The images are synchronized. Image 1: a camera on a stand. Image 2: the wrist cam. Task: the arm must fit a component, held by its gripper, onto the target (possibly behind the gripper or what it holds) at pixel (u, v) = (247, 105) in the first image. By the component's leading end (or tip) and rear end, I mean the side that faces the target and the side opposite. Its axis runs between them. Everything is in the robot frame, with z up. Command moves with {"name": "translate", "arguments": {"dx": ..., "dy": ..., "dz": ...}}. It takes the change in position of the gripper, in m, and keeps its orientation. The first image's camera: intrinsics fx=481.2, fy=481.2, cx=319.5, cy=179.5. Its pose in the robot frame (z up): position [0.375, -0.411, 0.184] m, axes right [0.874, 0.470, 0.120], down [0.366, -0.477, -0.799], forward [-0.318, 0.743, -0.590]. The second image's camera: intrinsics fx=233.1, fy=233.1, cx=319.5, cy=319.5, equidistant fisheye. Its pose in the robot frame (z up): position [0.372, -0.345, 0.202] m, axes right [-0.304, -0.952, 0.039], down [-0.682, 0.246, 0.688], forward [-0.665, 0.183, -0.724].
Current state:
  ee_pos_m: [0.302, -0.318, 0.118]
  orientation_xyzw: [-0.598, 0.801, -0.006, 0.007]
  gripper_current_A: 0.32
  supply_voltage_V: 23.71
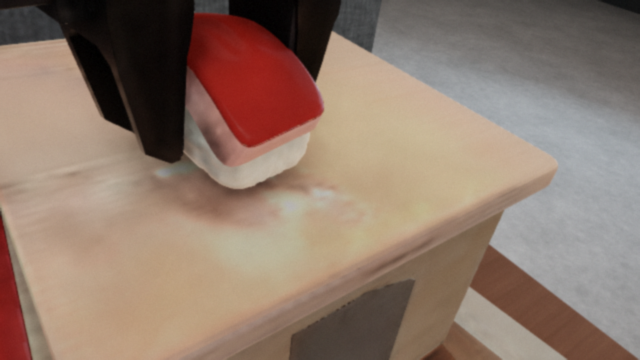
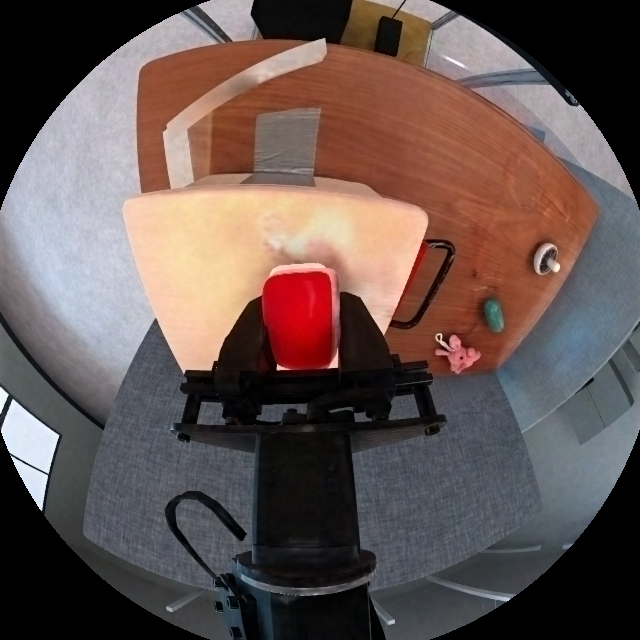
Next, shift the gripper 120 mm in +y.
{"name": "translate", "arguments": {"dx": 0.000, "dy": 0.120, "dz": 0.000}}
